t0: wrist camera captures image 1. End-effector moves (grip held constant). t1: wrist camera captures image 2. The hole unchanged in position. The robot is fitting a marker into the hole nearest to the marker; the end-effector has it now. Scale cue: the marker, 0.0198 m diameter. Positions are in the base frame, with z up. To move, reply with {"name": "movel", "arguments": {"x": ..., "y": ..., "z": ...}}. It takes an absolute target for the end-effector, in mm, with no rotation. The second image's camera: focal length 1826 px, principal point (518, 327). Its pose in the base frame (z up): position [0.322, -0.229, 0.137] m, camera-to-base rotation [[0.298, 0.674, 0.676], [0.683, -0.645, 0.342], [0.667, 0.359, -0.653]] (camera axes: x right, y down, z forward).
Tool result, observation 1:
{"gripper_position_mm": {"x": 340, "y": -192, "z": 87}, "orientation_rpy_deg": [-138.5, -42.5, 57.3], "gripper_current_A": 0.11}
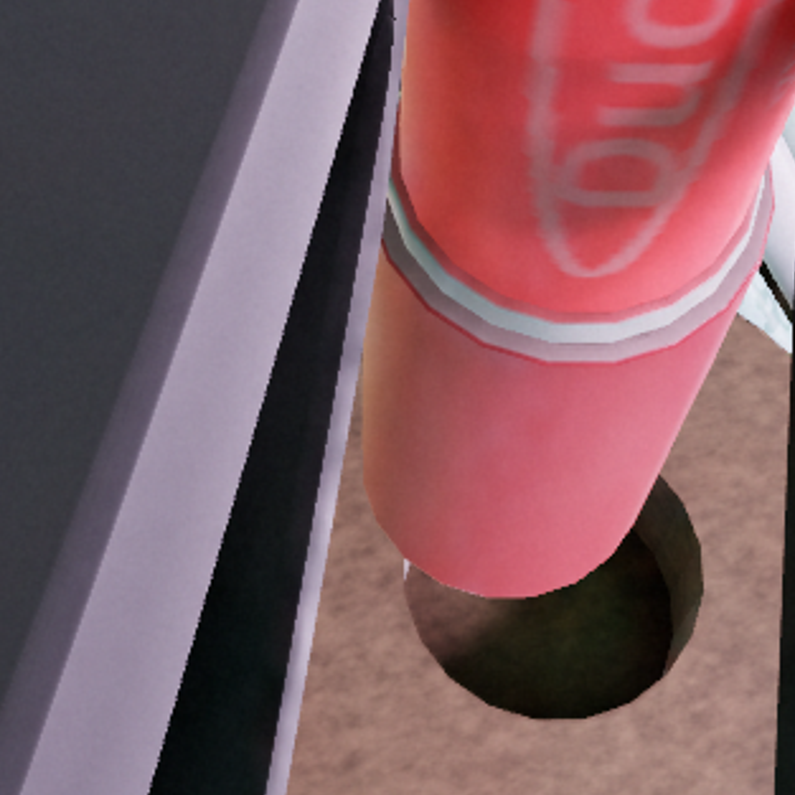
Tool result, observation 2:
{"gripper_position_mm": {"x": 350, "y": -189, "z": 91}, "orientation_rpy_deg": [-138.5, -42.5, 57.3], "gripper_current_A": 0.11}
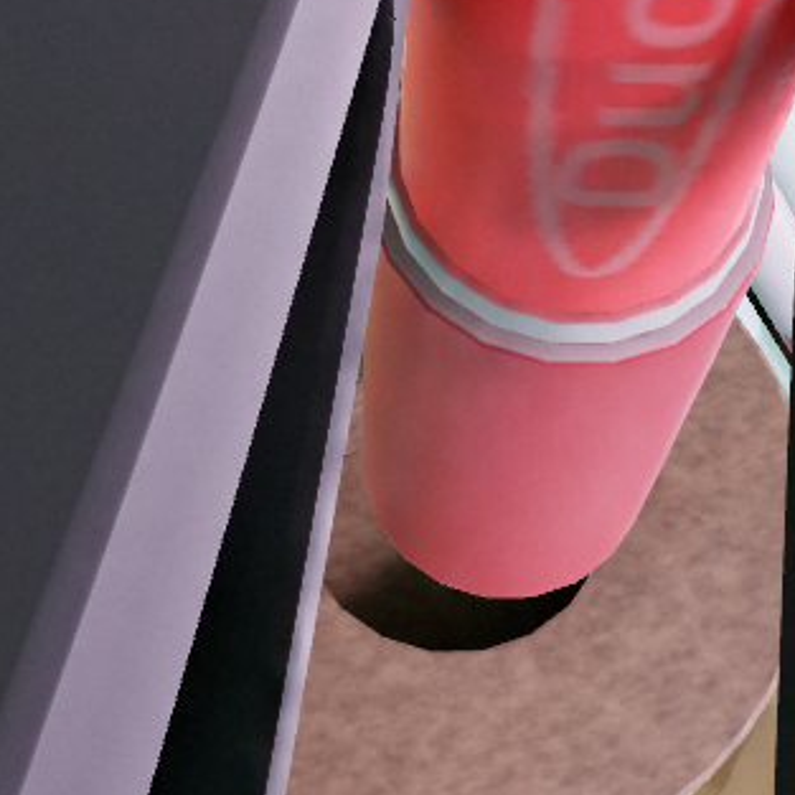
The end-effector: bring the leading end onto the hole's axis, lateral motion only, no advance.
{"name": "movel", "arguments": {"x": 348, "y": -189, "z": 88}}
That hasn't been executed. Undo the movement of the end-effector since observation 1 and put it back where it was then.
{"name": "movel", "arguments": {"x": 340, "y": -192, "z": 87}}
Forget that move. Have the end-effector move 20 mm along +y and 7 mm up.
{"name": "movel", "arguments": {"x": 350, "y": -169, "z": 98}}
